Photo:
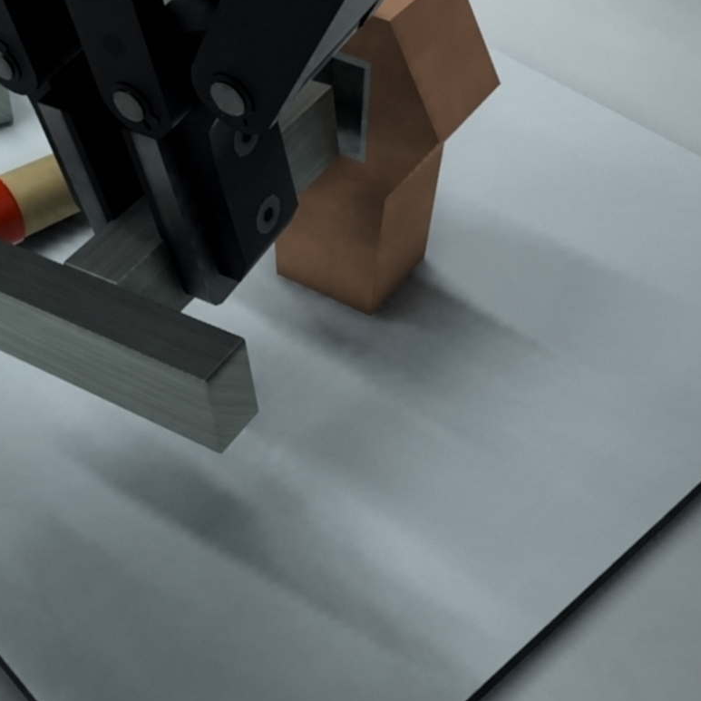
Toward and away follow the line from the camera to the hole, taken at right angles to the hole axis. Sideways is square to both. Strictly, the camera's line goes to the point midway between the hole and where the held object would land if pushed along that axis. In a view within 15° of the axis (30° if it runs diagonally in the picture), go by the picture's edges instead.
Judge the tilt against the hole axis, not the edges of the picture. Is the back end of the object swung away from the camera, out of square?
Yes
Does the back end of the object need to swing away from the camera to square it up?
No
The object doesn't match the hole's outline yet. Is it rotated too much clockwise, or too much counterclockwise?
It's rotated too much counterclockwise.
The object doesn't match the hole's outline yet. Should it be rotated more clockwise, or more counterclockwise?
It should be rotated more clockwise.
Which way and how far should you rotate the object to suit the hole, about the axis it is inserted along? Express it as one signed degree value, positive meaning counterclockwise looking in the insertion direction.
-6°
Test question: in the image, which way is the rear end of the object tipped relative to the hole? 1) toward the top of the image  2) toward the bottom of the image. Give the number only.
2
